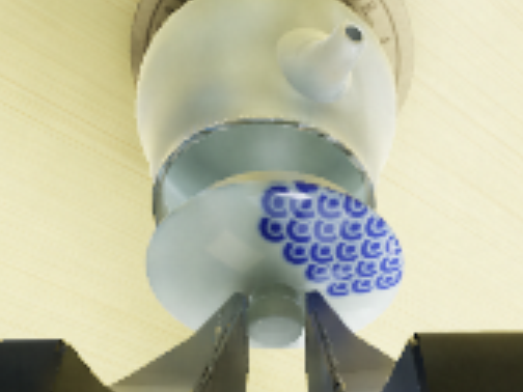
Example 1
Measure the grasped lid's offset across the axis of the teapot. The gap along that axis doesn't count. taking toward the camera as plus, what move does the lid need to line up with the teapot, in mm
-3 mm
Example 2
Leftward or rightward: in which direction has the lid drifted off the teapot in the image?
Rightward
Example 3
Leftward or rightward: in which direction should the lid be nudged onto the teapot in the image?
Leftward
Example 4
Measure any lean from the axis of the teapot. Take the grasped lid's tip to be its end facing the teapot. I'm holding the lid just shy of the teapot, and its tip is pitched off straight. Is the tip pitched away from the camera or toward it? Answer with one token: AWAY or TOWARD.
TOWARD
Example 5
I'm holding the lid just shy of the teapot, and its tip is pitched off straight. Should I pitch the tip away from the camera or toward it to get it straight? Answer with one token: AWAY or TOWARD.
AWAY
